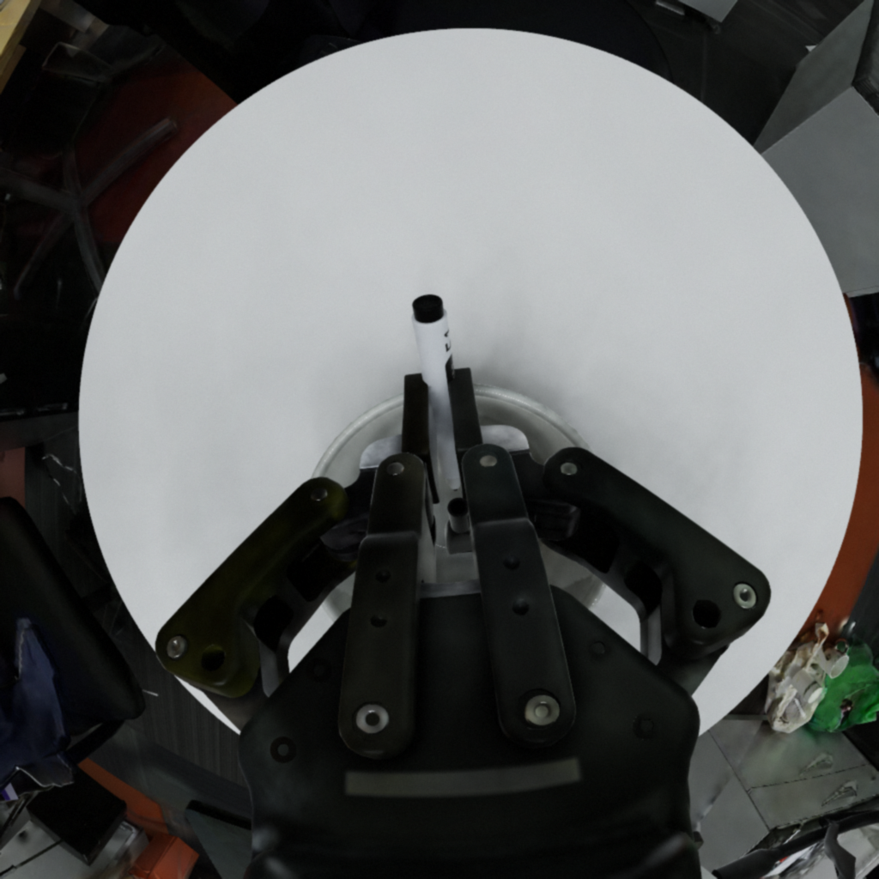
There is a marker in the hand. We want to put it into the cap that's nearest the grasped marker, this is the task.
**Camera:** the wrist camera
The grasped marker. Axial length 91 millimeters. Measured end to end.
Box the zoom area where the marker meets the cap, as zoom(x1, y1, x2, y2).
zoom(400, 410, 520, 530)
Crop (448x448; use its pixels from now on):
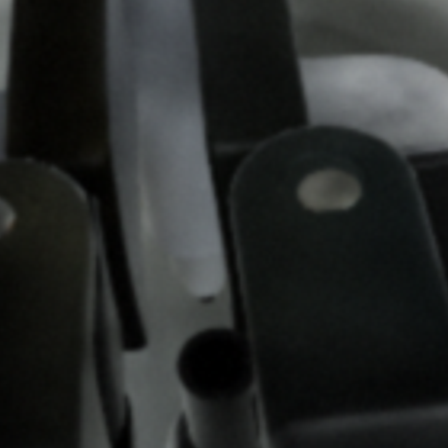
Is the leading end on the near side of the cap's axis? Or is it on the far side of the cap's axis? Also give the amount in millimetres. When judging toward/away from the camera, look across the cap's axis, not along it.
near side, 1.7 mm
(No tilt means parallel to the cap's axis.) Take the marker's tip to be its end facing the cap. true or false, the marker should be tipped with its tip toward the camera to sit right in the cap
false
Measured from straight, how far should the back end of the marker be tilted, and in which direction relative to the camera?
3°, toward the camera
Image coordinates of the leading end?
(207, 302)
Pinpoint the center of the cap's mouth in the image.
(217, 363)
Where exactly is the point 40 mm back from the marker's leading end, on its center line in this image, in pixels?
(173, 66)
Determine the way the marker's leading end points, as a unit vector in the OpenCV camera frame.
[0.11, 0.64, 0.76]
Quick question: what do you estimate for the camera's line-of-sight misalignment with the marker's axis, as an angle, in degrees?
33 degrees
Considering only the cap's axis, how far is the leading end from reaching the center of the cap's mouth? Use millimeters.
18.0 mm
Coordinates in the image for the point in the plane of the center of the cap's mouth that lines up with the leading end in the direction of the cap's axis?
(219, 375)
